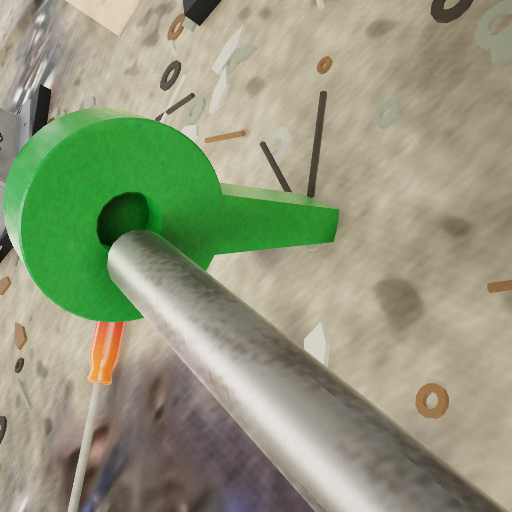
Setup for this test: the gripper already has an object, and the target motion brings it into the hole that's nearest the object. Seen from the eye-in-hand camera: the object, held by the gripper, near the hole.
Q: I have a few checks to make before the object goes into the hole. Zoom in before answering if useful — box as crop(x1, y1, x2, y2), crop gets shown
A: crop(60, 150, 280, 370)
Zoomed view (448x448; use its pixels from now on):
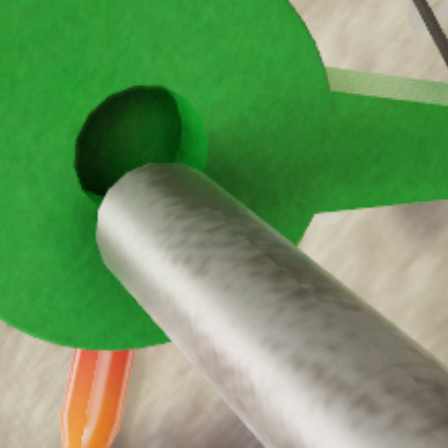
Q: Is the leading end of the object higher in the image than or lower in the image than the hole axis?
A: lower
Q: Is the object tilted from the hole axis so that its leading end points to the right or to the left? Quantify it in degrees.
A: 0 degrees
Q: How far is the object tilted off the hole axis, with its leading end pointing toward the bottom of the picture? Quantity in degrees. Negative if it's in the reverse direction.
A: -1
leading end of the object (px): (155, 220)
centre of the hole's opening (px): (143, 153)
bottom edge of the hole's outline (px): (147, 218)
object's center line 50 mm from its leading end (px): (285, 343)
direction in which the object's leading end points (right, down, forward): [-0.50, -0.32, 0.80]
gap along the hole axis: 5.8 mm
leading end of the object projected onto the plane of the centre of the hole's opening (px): (143, 209)
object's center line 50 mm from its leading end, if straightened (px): (282, 336)
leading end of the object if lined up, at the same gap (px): (154, 162)
